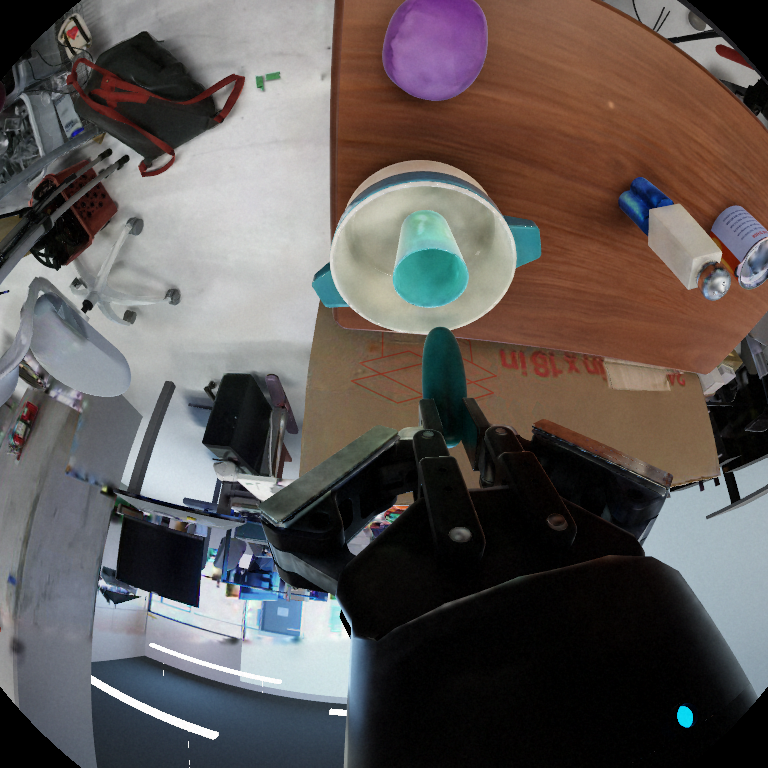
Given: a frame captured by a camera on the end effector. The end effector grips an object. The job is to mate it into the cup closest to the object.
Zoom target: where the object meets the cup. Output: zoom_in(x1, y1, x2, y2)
zoom_in(300, 180, 560, 440)
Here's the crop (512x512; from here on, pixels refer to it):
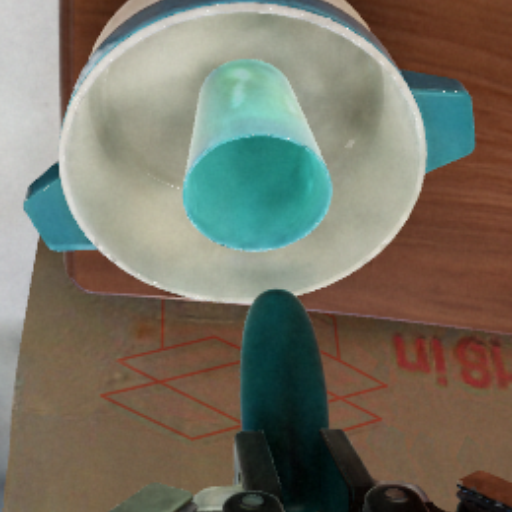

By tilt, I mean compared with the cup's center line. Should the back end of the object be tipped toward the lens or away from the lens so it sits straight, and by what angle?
Toward the lens, 10°

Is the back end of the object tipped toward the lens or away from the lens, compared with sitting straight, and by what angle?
Away from the lens, 10°

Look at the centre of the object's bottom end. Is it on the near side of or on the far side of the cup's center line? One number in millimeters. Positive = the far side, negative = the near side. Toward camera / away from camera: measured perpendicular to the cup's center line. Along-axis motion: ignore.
12

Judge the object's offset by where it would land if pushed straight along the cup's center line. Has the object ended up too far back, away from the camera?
Yes

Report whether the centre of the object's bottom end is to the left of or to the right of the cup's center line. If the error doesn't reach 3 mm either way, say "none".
none

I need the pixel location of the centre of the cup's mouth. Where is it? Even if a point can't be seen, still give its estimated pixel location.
[257, 196]

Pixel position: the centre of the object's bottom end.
[275, 295]

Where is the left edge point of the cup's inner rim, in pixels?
[186, 204]

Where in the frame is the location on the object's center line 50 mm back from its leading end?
[285, 451]

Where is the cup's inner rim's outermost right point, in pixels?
[329, 189]

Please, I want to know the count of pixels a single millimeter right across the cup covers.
3.1

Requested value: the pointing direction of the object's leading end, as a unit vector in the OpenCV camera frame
[0.02, -0.91, 0.42]

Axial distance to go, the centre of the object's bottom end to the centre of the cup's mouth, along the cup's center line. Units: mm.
33 mm

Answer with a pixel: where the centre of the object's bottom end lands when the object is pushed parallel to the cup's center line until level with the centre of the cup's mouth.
[266, 223]

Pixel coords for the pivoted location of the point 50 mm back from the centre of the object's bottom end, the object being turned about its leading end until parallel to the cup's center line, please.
[288, 437]

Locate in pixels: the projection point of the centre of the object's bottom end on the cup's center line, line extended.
[265, 267]
